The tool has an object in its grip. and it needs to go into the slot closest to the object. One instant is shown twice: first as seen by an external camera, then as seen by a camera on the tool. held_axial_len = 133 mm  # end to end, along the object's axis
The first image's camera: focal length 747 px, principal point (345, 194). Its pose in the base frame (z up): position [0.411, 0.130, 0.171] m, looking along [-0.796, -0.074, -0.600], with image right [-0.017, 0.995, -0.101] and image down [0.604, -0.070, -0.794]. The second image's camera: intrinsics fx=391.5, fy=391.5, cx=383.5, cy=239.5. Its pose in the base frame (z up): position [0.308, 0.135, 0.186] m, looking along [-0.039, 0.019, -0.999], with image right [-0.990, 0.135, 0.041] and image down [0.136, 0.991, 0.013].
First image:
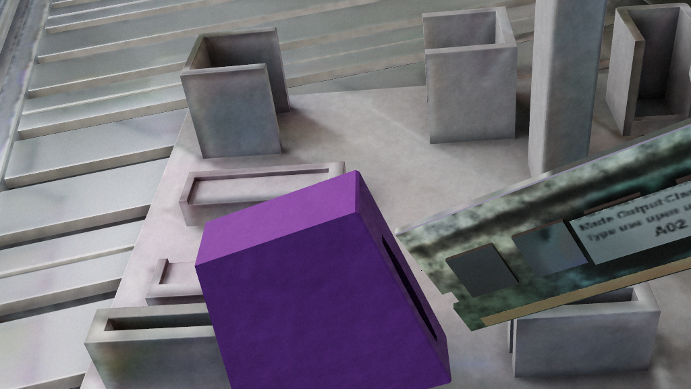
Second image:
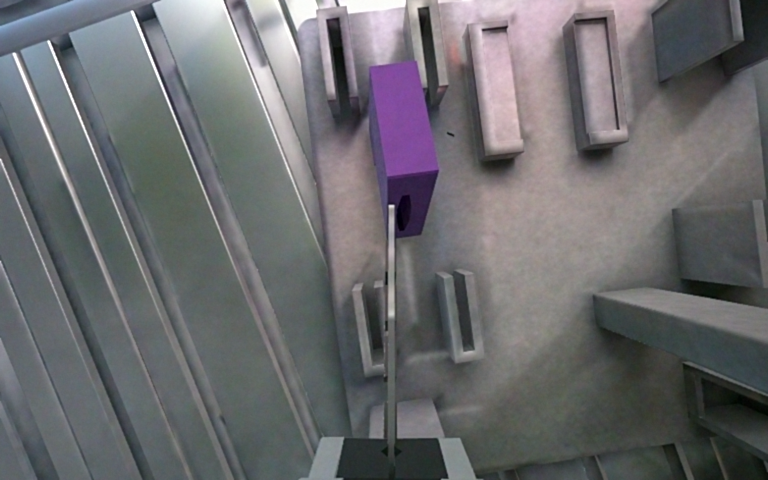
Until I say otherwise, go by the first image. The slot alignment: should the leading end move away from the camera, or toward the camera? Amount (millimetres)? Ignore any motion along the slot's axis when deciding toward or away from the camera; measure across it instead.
8 mm away
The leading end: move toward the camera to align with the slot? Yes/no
No
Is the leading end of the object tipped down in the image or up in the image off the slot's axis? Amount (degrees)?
1° down
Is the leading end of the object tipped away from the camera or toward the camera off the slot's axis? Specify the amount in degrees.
13° away
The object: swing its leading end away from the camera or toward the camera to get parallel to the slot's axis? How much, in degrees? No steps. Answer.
13° toward
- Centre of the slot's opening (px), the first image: (411, 291)
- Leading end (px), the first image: (435, 282)
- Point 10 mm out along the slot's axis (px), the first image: (455, 278)
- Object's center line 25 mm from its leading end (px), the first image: (551, 244)
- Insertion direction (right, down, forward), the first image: [-0.91, 0.31, 0.26]
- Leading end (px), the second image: (390, 232)
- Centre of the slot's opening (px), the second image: (403, 215)
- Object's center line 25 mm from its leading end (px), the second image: (390, 309)
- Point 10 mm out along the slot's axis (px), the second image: (408, 243)
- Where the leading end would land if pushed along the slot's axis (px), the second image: (387, 211)
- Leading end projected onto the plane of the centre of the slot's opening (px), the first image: (402, 292)
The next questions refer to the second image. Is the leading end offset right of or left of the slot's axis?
Left
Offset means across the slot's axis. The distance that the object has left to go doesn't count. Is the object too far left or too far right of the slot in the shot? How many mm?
Left, 5 mm
